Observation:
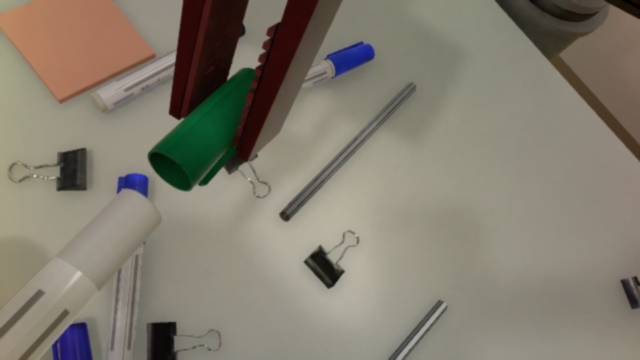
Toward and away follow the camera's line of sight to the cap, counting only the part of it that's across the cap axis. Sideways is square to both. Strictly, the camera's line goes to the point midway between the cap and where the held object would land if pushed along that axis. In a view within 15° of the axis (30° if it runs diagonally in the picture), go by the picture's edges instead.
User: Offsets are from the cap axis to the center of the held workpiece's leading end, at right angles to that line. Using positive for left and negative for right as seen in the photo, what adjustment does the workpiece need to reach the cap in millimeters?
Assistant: +1 mm

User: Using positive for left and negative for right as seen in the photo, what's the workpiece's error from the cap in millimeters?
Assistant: -1 mm

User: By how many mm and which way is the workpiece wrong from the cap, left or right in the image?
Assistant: 1 mm right

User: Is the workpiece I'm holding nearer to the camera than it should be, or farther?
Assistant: It's nearer than it should be.

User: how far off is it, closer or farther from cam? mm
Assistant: closer, 2 mm

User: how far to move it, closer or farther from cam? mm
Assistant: farther, 2 mm
